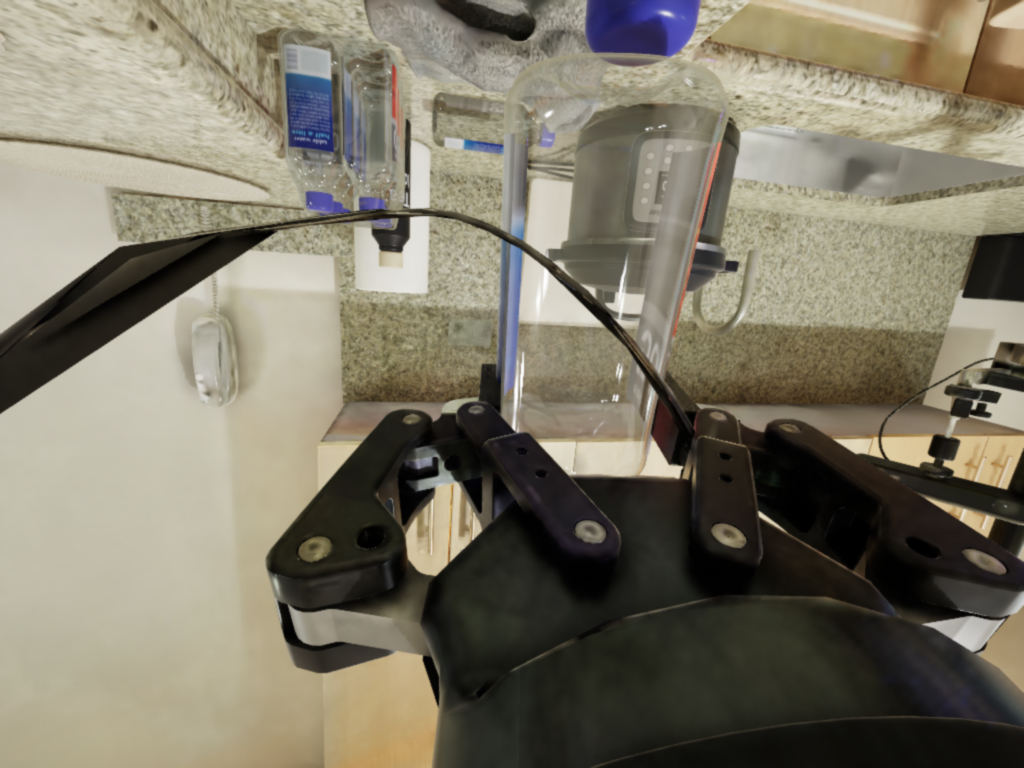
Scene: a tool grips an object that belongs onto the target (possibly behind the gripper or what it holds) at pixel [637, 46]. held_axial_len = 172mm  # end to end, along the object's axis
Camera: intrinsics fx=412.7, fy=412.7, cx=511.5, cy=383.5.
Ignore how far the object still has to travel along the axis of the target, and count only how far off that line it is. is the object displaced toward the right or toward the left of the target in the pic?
toward the left
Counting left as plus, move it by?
-6 mm
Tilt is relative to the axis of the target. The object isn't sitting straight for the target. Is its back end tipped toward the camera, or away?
Away
